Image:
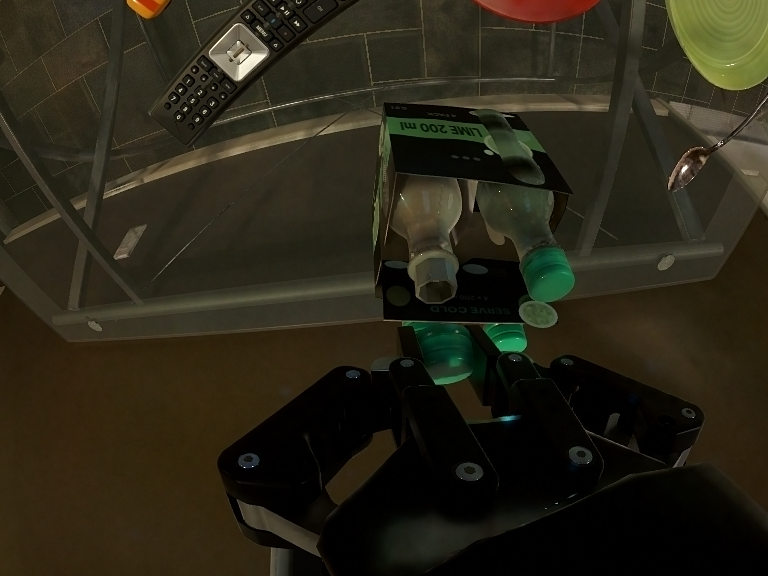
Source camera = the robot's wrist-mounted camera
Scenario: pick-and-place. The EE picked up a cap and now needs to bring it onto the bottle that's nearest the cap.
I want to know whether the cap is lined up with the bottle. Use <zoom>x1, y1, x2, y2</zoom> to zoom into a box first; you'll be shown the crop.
<zoom>360, 220, 520, 380</zoom>
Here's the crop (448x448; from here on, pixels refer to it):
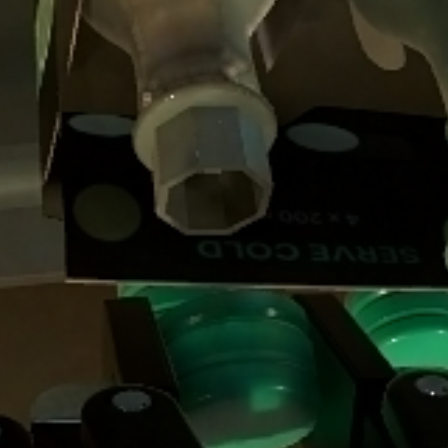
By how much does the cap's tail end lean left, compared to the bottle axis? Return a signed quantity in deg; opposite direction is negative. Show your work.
Leading end at [226, 332]
10 mm back along its center line: [233, 388]
If it were straight, that would be at [233, 388]
The difference has a component of 0.1 px right
At about 6.6 px/mm, that's 0.1 / 6.6 = 0.0 mm
Its tail end leans asin(0.0 / 10) = 0° that way
So: 0
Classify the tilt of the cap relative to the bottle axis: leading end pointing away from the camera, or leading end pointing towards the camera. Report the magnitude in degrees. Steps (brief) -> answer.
If it were straight, the cap would be seen about 60° from end-on
It's seen about 60° from end-on
Its tail end leans 60 - 60 = 0°
So: 0°
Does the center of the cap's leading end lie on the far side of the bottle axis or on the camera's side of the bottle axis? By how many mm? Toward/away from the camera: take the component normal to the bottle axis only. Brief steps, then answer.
Leading end at [226, 332], bottle at [214, 200]
Gap along the axis ≈ 26.8 mm
Pushed straight on, it lands at [209, 197]
Its miss has a component of 3.8 px towards the camera
Scale that way ≈ 3.56 px/mm
Offset = 3.8 / 3.56 = 1.1 mm
So: Camera's side, 1.1 mm
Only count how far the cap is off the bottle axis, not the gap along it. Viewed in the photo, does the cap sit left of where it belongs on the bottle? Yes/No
Yes
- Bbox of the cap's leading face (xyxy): [144, 287, 307, 370]
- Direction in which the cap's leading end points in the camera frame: [-0.03, -0.79, 0.62]
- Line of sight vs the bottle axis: 52°
